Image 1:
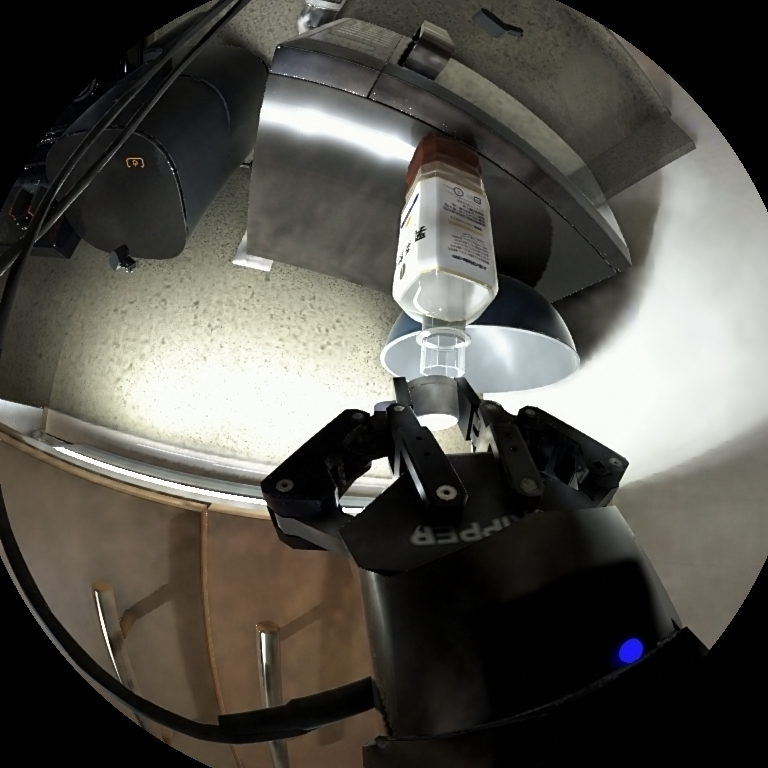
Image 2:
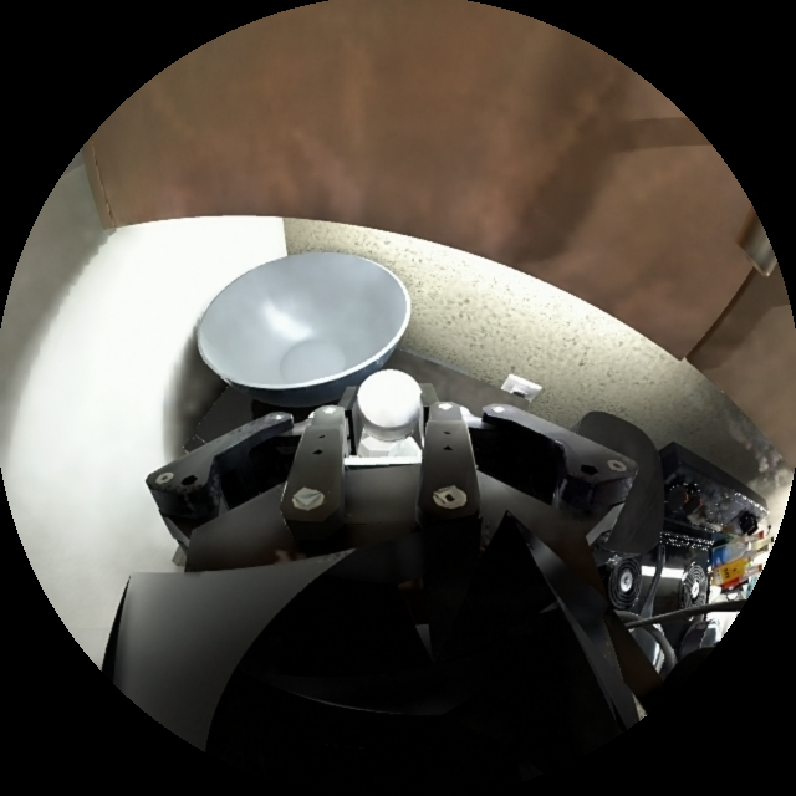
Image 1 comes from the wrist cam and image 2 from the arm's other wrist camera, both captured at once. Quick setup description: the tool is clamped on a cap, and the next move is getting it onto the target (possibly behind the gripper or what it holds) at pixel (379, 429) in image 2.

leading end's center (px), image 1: [430, 387]
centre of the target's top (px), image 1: [441, 372]
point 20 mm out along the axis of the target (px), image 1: [439, 406]
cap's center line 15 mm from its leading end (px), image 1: [432, 411]
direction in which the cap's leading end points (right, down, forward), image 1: [-0.01, -0.89, 0.45]
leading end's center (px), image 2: [390, 414]
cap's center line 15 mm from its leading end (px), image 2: [389, 404]
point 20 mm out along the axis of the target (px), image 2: [381, 410]
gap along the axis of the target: 8 mm
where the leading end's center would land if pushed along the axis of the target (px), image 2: [389, 422]
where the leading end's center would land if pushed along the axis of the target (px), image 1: [431, 373]

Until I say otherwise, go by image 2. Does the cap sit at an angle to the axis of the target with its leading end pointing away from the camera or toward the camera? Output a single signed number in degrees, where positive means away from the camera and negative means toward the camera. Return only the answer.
14

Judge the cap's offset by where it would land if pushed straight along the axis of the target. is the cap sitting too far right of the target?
yes

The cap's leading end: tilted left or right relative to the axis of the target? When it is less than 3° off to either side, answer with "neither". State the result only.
right

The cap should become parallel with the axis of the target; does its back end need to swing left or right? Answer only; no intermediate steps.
right

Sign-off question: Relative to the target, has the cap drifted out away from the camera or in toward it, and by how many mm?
Out away from the camera, 5 mm

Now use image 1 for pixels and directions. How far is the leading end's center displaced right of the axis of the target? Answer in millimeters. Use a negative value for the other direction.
-6
